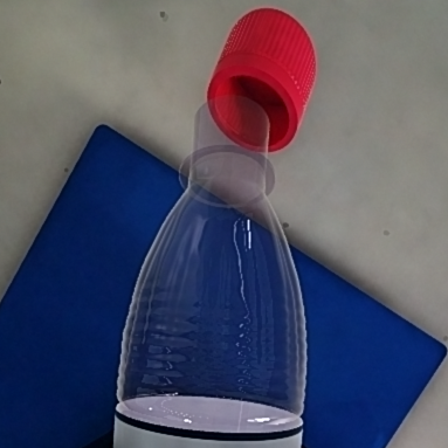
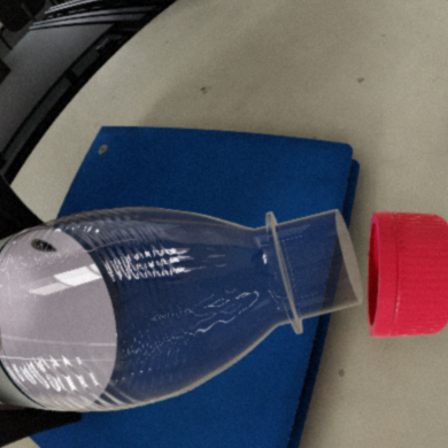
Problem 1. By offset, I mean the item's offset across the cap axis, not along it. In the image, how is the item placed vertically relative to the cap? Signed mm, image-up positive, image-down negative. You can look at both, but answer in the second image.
+4 mm
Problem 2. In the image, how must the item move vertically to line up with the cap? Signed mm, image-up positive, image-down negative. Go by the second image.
-4 mm
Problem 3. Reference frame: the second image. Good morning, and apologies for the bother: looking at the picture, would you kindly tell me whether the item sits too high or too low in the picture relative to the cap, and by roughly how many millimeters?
Too high, by 4 mm
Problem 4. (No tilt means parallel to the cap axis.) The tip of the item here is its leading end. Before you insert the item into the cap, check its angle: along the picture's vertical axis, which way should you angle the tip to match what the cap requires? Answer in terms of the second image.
Down
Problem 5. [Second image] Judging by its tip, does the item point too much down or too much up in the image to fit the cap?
up
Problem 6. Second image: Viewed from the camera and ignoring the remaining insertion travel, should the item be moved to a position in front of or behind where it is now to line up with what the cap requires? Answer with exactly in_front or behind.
in_front
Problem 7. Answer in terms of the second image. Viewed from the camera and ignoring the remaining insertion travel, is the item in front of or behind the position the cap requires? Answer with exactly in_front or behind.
behind
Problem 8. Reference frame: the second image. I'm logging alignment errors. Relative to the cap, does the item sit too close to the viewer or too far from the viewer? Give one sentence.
It sits too far from the viewer.
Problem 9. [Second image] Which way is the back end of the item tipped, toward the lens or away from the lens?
Toward the lens
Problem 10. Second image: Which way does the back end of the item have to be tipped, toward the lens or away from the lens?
Away from the lens
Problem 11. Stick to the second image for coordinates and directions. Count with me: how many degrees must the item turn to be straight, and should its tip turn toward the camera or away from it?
6.0 degrees, toward the camera.
